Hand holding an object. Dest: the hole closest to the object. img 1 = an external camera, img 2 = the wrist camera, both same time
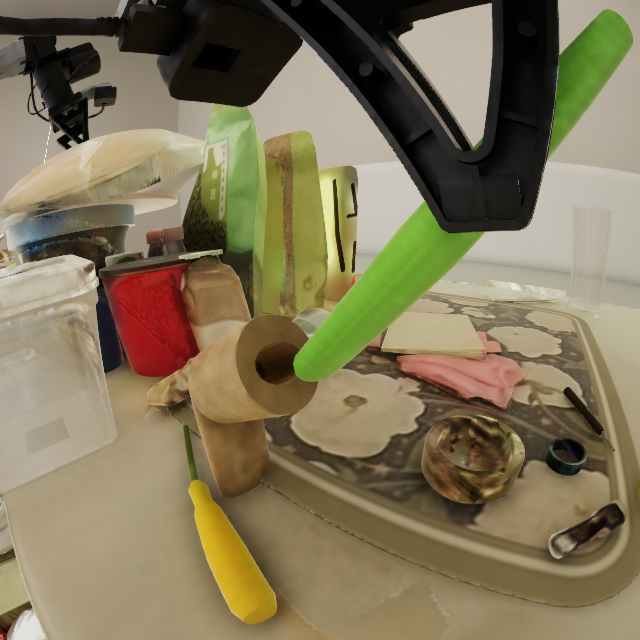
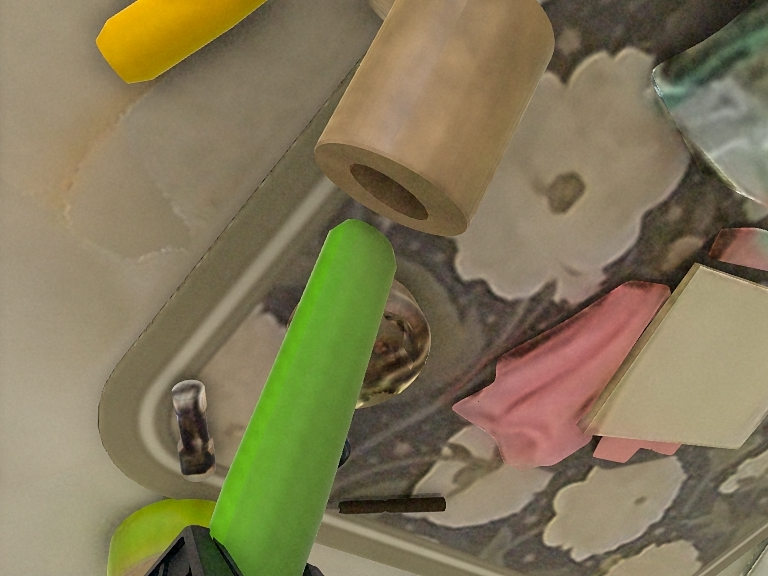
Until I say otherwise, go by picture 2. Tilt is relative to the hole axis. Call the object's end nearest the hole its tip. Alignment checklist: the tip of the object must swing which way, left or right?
right
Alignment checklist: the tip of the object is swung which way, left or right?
left
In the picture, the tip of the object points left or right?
left
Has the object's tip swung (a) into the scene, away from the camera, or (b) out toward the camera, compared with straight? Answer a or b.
a
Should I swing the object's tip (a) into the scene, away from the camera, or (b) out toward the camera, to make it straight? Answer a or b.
b
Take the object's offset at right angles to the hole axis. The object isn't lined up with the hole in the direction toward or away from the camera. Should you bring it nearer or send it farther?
Nearer
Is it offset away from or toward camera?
Away
